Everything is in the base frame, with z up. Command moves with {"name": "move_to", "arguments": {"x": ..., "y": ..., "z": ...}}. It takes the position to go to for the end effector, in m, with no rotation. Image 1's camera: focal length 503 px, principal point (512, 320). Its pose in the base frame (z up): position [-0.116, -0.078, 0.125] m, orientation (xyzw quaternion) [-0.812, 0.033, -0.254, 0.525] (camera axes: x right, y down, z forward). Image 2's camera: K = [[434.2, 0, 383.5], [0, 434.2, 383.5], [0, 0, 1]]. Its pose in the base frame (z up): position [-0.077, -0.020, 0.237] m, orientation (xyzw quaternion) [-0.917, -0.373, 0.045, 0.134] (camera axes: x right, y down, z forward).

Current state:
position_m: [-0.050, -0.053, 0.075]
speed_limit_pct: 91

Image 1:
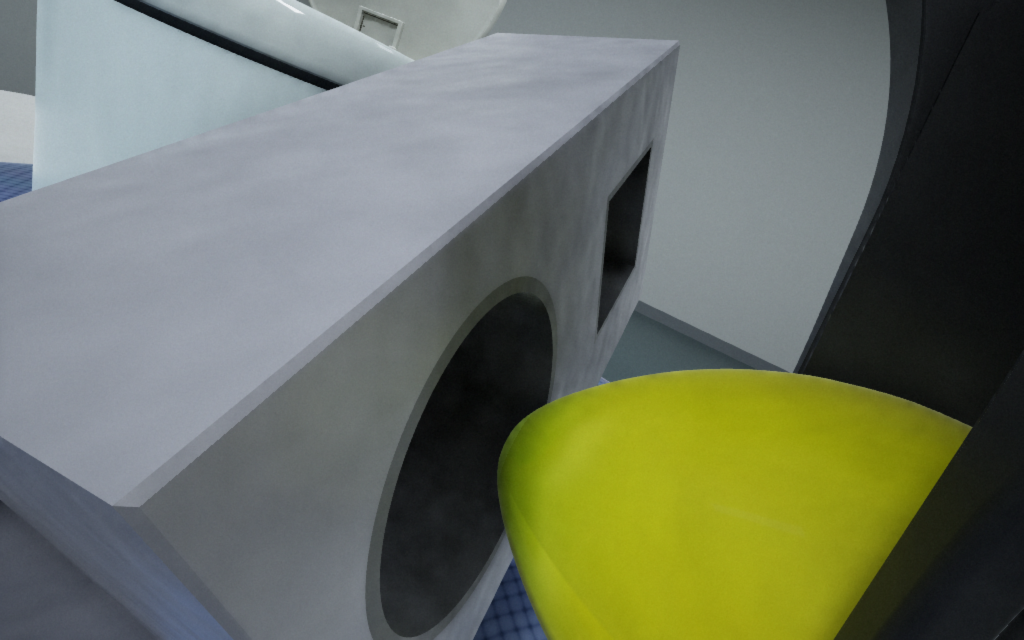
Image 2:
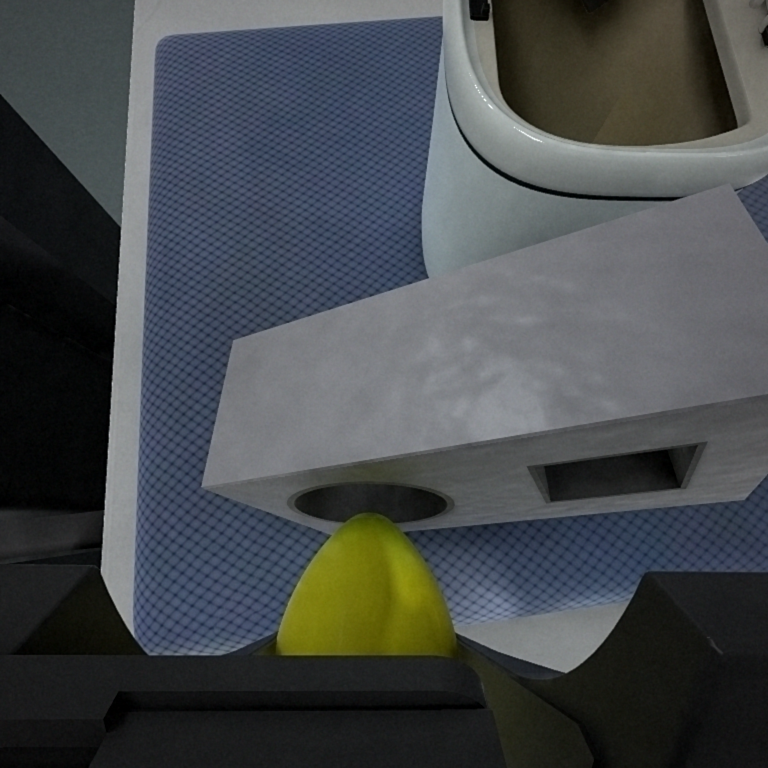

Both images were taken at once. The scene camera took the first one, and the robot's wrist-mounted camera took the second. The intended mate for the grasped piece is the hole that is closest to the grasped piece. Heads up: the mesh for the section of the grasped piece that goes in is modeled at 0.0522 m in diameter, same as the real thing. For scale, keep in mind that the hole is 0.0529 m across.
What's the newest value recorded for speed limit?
91%

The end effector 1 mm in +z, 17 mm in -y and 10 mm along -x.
{"name": "move_to", "arguments": {"x": -0.060, "y": -0.070, "z": 0.076}}
